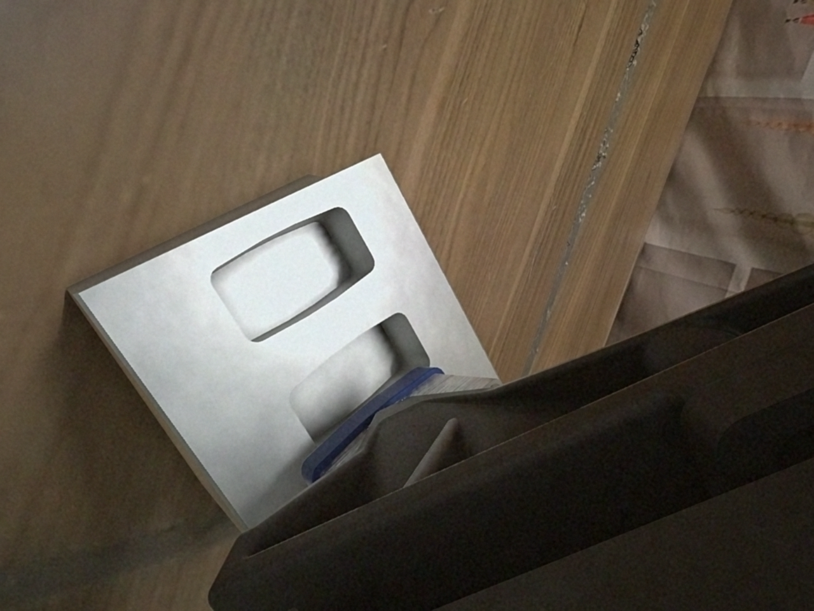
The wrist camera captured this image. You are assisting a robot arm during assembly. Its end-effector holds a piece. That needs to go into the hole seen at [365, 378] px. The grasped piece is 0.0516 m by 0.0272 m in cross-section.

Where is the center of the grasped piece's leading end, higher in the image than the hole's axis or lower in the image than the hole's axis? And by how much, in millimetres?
18.4 mm lower
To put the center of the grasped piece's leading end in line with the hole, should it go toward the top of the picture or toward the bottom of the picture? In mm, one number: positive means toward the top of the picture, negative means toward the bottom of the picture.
+18.4
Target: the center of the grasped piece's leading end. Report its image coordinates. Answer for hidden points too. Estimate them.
(381, 440)
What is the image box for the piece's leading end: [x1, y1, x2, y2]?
[291, 359, 453, 532]
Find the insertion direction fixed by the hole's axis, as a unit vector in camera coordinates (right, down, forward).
[-0.53, 0.09, 0.84]
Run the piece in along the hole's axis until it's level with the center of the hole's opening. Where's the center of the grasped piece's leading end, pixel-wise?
(363, 434)
